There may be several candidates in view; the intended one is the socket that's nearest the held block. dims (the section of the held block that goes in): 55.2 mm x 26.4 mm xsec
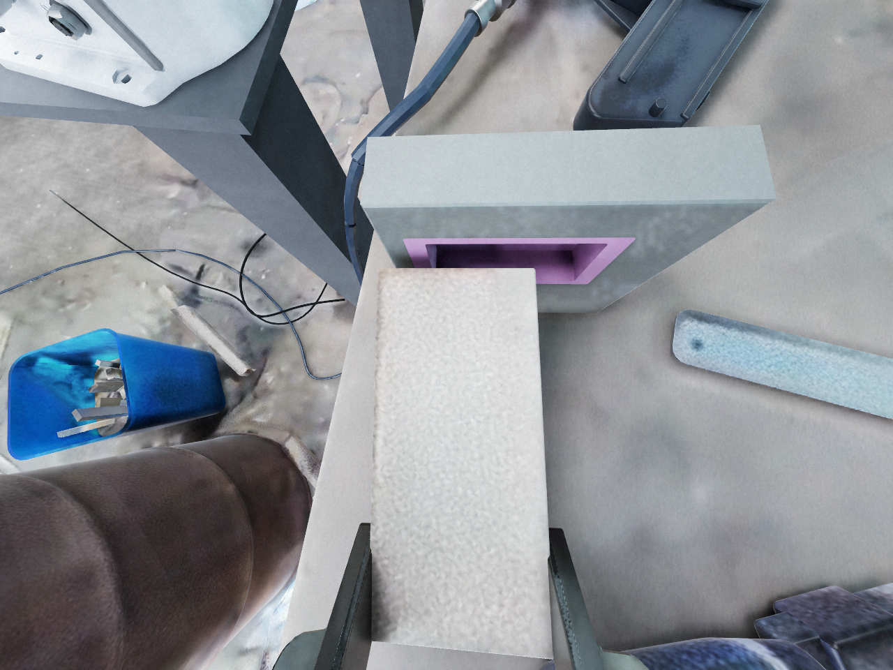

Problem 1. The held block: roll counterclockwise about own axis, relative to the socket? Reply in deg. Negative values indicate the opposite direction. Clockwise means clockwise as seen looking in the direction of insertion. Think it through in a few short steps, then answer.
Across its leading end, its midline runs from (387, 279) to (528, 280)
Matched to the socket, that would run from (387, 279) to (528, 280)
So it's rolled about 0°
Answer: 0

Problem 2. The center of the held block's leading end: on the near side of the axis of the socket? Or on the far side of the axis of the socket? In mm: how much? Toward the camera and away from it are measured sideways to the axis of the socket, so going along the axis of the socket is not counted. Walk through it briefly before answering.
Leading end at (456, 279), socket at (508, 264)
Gap along the axis ≈ 5.4 mm
Pushed straight in, it lands at (456, 266)
Its miss has a component of 1.3 px to the far side
Scale that way ≈ 1.14 px/mm
Offset = 1.3 / 1.14 = 1.1 mm
Answer: far side, 1.1 mm

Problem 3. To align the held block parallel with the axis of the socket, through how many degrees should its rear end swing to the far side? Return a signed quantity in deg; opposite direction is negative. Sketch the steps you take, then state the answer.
If it were straight, the held block would be seen about 67° from end-on
It's seen about 72° from end-on
Its rear end leans 72 - 67 = 5° to the far side, so its leading end points to the near side
Answer: -5

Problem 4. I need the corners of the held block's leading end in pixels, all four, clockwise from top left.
(376, 267), (536, 267), (522, 290), (395, 289)

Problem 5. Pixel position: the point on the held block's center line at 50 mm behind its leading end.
(453, 412)

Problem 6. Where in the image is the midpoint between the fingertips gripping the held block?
(458, 530)

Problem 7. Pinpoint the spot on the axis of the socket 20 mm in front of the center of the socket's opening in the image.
(508, 315)

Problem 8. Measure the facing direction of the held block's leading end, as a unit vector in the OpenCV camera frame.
[0.03, -0.99, 0.13]

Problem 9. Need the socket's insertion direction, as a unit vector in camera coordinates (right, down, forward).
[0.04, -0.98, 0.20]
